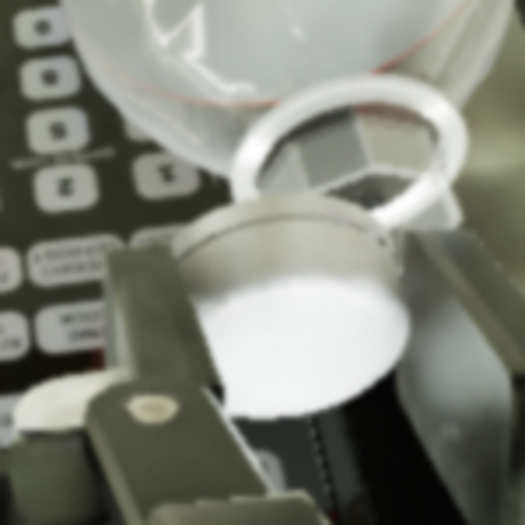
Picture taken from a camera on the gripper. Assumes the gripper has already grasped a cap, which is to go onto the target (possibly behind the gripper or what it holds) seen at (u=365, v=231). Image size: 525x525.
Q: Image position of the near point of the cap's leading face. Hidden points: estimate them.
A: (246, 195)

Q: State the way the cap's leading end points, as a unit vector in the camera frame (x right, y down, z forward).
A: [-0.06, -0.77, 0.64]

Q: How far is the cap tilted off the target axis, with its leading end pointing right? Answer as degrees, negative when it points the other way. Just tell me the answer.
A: 0.9

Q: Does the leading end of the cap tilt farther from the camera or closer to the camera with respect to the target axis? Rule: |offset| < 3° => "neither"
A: neither

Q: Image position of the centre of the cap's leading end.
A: (271, 271)

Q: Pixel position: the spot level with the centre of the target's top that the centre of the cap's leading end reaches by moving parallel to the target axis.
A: (263, 240)

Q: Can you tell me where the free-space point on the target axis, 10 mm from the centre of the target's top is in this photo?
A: (386, 298)

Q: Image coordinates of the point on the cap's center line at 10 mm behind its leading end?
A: (287, 341)

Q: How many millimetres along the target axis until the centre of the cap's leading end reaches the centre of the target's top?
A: 4.7 mm
